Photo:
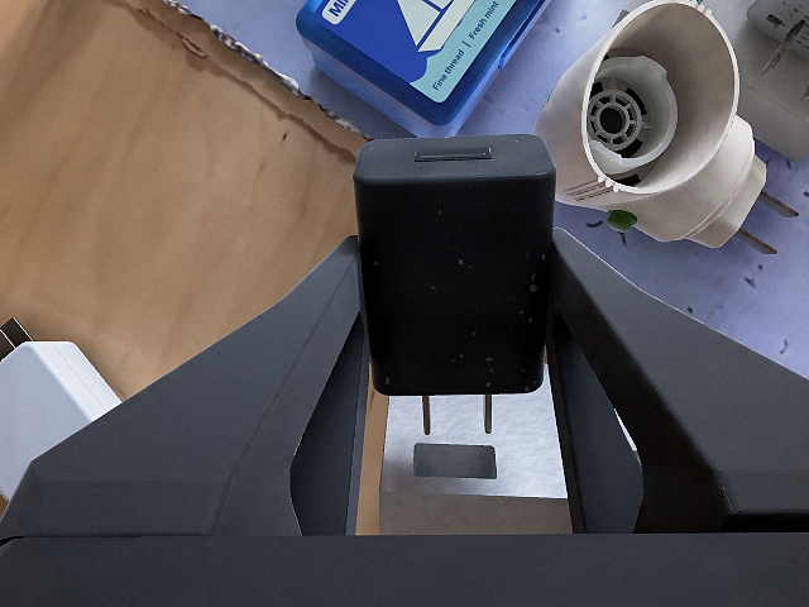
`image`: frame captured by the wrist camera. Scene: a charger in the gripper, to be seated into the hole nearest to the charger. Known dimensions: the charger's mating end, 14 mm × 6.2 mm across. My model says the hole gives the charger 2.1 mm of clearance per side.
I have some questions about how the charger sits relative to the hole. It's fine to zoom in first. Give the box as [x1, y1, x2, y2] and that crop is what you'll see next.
[320, 210, 680, 570]
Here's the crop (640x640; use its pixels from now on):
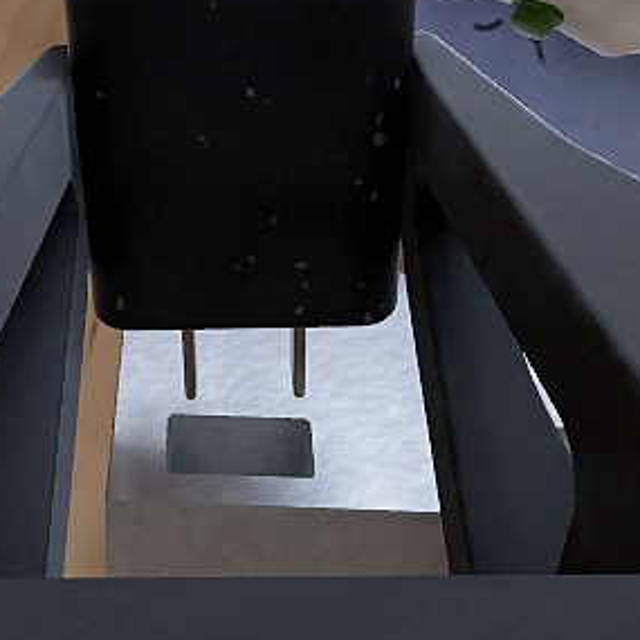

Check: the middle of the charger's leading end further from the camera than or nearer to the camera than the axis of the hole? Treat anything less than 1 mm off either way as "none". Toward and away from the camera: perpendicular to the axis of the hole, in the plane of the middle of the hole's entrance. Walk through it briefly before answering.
Leading end at [244, 382], hole at [239, 445]
Gap along the axis ≈ 10.7 mm
Pushed straight in, it lands at [240, 448]
Its miss has a component of 3.8 px nearer to the camera
Scale that way ≈ 5.77 px/mm
Offset = 3.8 / 5.77 = 0.7 mm
Answer: none

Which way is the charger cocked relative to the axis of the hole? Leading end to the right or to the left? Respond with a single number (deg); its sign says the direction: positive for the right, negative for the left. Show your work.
Leading end at [244, 382]
30 mm back along its center line: [240, 168]
If it were straight, that would be at [256, 167]
The difference has a component of 16.2 px to the left
At about 9.45 px/mm, that's 16.2 / 9.45 = 1.7 mm
Its rear end leans asin(1.7 / 30) = 3° that way, so its leading end points to the right
Answer: 3

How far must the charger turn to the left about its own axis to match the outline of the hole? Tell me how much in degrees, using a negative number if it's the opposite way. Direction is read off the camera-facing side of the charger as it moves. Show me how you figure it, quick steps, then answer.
Across its leading end, its midline runs from [185, 383] to [303, 381]
Matched to the hole, that would run from [185, 383] to [303, 382]
So it's rolled about 1° to the right
Answer: 1

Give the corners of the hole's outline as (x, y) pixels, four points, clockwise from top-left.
[167, 413], [310, 418], [315, 478], [164, 472]

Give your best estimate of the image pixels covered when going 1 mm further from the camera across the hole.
5.7

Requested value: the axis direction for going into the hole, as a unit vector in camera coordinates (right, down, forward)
[-0.01, 0.85, 0.52]
